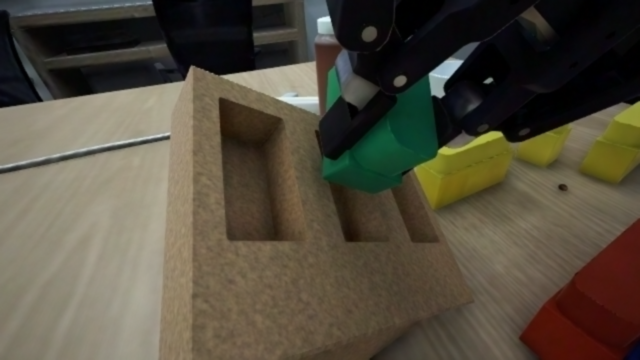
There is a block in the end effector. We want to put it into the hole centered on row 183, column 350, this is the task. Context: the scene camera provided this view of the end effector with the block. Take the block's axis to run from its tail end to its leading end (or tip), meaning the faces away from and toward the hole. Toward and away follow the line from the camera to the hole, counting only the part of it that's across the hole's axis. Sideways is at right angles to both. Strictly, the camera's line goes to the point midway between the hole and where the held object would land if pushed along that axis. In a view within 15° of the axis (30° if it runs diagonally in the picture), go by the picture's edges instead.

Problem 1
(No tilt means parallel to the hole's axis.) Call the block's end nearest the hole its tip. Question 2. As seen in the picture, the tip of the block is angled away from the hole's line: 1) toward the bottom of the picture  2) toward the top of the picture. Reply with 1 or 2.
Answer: 2

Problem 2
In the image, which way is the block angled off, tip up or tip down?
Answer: Tip up

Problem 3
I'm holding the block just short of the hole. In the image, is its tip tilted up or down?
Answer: Up

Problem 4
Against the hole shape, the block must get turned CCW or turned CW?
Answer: CCW

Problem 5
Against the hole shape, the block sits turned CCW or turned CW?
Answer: CW

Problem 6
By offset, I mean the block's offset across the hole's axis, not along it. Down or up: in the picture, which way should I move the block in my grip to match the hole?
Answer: down

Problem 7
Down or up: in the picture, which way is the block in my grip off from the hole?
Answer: up

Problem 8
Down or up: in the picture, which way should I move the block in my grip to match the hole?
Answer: down

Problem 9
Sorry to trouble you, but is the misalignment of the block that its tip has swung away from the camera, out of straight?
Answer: Yes

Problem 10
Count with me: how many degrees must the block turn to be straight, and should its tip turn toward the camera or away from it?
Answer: 14 degrees, toward the camera.
